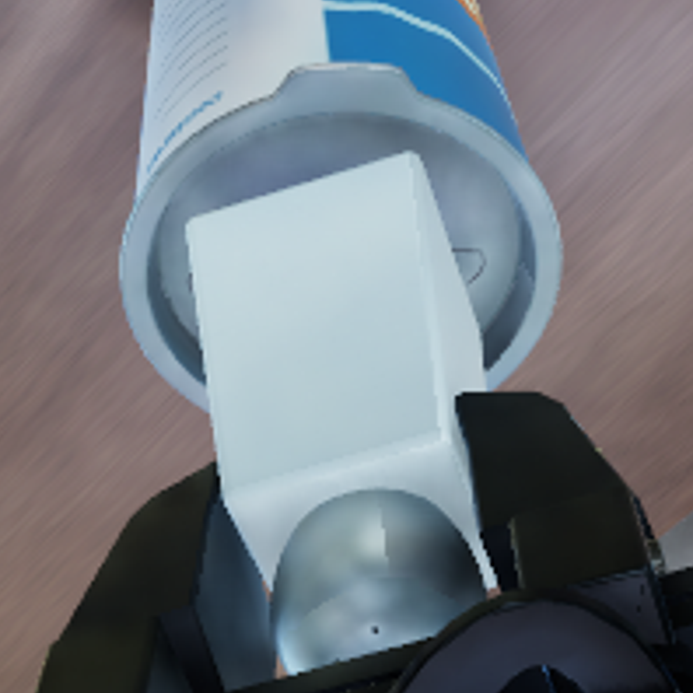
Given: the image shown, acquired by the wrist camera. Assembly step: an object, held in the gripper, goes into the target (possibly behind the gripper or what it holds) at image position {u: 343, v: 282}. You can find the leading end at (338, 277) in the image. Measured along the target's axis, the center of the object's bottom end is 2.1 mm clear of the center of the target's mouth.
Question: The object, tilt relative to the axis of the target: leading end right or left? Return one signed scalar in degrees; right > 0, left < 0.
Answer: -1.2

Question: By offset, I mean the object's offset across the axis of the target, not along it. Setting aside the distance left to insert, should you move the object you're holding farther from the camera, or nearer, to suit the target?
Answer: Farther

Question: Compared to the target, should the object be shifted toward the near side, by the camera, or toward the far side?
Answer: Toward the far side, 2.6 mm.

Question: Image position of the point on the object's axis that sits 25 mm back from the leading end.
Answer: (351, 386)

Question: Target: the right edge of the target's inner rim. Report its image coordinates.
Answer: (536, 265)

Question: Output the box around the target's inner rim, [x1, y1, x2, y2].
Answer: [148, 115, 535, 427]

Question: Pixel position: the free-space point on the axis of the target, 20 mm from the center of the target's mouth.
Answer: (351, 367)

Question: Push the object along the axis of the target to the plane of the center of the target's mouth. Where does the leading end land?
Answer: (337, 269)

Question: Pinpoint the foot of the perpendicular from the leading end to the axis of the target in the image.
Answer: (344, 291)
